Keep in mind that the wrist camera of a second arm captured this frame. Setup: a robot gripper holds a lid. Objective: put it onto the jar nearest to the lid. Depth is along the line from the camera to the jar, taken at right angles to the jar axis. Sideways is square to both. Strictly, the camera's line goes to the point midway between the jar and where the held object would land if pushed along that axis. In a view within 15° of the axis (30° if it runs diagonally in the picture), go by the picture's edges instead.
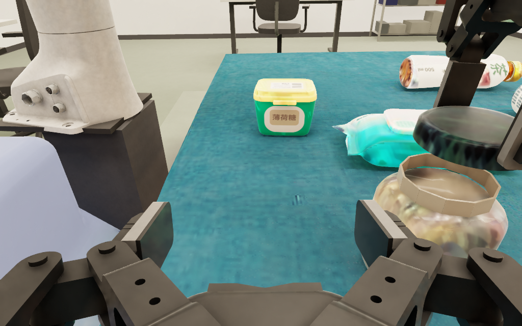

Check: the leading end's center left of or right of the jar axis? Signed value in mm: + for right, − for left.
5.2
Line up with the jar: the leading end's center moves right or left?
Left
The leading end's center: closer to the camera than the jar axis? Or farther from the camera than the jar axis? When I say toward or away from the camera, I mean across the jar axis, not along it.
Farther
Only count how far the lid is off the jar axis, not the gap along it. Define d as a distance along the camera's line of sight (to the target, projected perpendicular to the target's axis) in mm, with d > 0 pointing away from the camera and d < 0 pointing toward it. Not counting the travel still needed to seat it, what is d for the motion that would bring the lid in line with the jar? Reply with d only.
-4.3
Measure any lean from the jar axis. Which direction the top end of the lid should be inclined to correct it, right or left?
It should be inclined to the left.
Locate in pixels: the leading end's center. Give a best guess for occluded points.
[468, 143]
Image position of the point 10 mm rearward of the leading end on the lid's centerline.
[474, 129]
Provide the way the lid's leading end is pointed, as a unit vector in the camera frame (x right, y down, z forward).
[-0.02, 0.85, 0.52]
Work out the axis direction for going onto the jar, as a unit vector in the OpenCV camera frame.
[0.01, 0.85, 0.52]
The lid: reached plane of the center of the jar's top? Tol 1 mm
No
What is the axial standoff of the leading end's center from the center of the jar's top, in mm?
23.9
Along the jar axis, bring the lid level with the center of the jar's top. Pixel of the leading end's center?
[457, 174]
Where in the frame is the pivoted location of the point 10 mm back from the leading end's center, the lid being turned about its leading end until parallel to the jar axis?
[473, 129]
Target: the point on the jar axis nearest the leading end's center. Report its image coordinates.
[458, 144]
